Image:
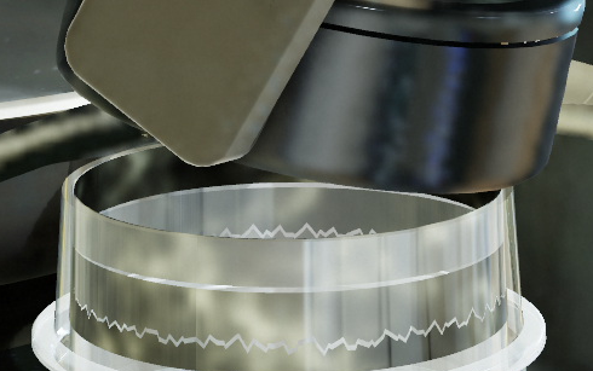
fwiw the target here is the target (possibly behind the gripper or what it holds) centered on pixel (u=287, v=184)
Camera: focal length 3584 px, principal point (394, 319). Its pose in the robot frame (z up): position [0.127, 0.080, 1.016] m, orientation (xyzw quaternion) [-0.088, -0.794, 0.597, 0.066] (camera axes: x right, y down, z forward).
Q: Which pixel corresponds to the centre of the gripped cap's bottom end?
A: (302, 108)

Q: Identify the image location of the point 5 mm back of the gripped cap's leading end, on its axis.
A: (311, 64)

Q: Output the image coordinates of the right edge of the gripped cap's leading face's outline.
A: (547, 156)

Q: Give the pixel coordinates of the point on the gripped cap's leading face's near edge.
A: (301, 179)

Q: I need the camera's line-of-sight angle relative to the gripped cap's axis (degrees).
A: 75°

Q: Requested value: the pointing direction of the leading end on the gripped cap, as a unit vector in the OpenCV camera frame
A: [-0.21, 0.93, 0.31]

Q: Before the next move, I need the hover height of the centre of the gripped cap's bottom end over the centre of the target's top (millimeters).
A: 6.9 mm

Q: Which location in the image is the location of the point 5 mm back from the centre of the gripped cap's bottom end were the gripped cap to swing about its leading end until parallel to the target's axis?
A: (302, 63)

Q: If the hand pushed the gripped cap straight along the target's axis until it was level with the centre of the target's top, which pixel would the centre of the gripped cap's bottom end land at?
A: (303, 169)

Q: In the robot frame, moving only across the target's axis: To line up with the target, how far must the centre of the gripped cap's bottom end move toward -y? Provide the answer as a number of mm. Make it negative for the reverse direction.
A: -6.1

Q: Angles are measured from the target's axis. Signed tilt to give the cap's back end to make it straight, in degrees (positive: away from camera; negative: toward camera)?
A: +3°

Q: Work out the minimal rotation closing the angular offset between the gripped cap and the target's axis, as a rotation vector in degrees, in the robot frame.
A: [5, 11, 0]

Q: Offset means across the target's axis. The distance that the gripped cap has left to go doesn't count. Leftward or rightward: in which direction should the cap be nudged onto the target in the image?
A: Leftward

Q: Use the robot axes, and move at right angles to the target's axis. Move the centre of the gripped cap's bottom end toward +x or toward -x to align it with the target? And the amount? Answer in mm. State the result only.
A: +x, 2.9 mm

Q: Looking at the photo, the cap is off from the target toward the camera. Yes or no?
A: No

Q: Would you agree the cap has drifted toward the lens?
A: No

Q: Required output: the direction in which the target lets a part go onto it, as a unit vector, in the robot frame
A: [0.00, 0.00, -1.00]

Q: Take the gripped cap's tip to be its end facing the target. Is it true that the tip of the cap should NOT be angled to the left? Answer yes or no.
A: yes

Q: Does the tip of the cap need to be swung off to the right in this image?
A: Yes.
